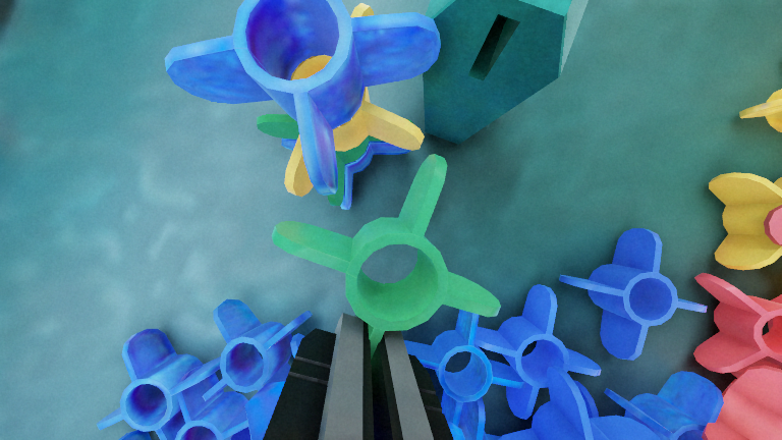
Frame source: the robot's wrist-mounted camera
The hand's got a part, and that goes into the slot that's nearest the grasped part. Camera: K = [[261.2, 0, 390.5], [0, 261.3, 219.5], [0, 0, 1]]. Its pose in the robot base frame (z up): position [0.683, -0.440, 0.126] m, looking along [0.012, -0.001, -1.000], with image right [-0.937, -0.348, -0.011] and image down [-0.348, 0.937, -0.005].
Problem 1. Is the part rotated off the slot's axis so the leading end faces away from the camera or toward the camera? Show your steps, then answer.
If it were straight, the part would be seen about 74° from end-on
It's seen about 81° from end-on
Its tail end leans 81 - 74 = 7° away from the camera, so its leading end points toward the camera
Answer: toward
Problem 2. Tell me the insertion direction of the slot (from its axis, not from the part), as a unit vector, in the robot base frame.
[0.00, -1.00, 0.00]
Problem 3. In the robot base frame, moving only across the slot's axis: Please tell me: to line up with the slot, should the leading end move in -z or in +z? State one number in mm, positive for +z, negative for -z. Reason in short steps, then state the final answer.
Move right ≈ 3.2 mm, along [-1.00, 0.00, 0.09]
Move away from the camera ≈ 2.2 mm, along [-0.09, 0.00, -1.00]
z: 3.2 × 0.09 + 2.2 × -1.0 = -1.9 mm
Answer: -1.9
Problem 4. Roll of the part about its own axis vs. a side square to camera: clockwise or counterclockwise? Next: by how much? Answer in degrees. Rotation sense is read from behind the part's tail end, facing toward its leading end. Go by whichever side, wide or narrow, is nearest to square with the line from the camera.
clockwise, 14°
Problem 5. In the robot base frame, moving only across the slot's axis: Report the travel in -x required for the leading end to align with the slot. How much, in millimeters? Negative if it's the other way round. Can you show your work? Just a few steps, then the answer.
Move right ≈ 3.2 mm, along [-1.00, 0.00, 0.09]
Move away from the camera ≈ 2.2 mm, along [-0.09, 0.00, -1.00]
x: 3.2 × -1.0 + 2.2 × -0.09 = -3.4 mm
Answer: 3.4
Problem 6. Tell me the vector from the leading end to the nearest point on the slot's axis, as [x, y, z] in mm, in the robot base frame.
[-3.3, 0.0, -1.9]
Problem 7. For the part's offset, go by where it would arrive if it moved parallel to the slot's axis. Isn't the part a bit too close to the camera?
Yes
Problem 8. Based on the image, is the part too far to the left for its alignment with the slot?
Yes
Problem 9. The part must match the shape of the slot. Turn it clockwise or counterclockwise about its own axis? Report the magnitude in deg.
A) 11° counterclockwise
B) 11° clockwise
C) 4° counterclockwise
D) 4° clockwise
A
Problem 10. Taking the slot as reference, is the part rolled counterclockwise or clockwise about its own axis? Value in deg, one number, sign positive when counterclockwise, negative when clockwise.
-11
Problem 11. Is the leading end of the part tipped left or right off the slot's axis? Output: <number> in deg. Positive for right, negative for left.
2
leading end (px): (436, 156)
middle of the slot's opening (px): (489, 53)
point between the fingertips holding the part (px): (357, 372)
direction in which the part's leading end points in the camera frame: [0.36, -0.92, -0.12]
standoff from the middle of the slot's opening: 27.9 mm
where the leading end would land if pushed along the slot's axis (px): (478, 43)
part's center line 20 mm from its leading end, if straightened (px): (406, 238)
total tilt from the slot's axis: 7°
